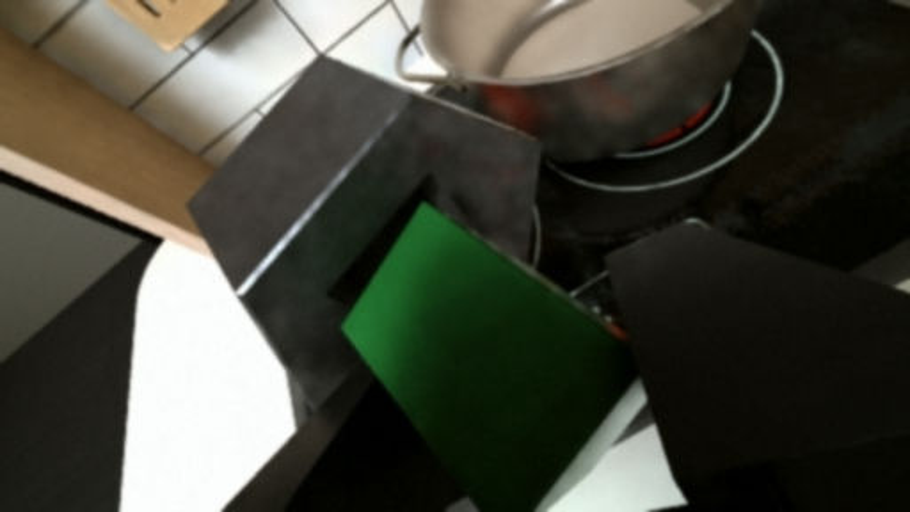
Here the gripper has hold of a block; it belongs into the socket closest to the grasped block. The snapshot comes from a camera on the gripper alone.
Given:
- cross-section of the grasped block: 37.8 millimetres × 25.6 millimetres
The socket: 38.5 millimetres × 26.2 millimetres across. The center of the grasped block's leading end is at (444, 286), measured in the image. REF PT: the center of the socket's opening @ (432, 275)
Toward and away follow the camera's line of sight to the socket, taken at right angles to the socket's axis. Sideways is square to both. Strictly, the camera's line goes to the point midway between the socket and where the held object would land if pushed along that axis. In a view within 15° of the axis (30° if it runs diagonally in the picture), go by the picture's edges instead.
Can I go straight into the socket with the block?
Not yet. Twist the block 11° clockwise, as seen from its rear end. Move the block 1.9 mm toward the camera. Then push it straight in.
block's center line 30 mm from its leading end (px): (562, 391)
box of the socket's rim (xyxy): [324, 171, 502, 345]
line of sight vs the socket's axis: 54°
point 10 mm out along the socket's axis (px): (465, 303)
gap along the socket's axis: 2.5 mm
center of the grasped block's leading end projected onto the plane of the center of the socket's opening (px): (436, 279)
